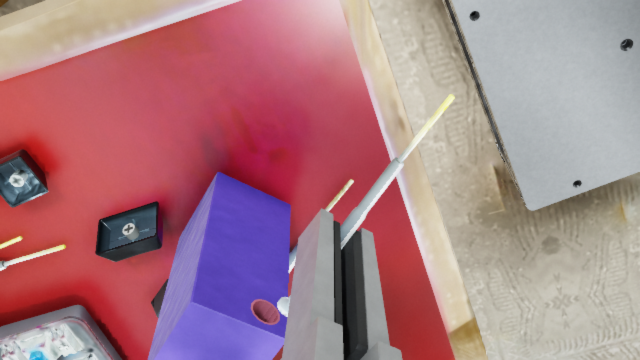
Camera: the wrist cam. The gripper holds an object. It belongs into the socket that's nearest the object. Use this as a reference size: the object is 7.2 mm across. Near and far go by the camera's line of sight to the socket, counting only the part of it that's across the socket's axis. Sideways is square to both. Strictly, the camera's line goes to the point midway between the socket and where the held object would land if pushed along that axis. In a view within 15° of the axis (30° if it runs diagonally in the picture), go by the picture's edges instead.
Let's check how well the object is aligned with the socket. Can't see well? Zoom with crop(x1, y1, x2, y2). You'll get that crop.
crop(240, 260, 340, 360)
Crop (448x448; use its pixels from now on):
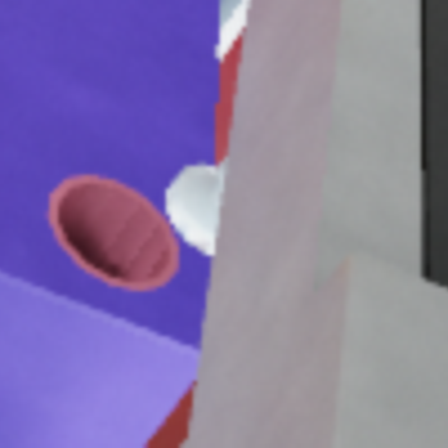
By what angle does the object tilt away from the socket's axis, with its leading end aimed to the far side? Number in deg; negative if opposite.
-1
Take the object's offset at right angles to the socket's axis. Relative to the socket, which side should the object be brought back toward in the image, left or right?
Left
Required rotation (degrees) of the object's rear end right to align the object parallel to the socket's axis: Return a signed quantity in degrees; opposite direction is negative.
-1
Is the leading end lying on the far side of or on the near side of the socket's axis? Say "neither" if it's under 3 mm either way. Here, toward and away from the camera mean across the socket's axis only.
Near side
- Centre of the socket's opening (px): [114, 232]
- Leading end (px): [207, 222]
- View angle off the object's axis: 54°
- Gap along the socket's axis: 0.86 cm
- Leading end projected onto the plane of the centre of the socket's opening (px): [149, 300]
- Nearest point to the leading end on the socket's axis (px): [169, 154]
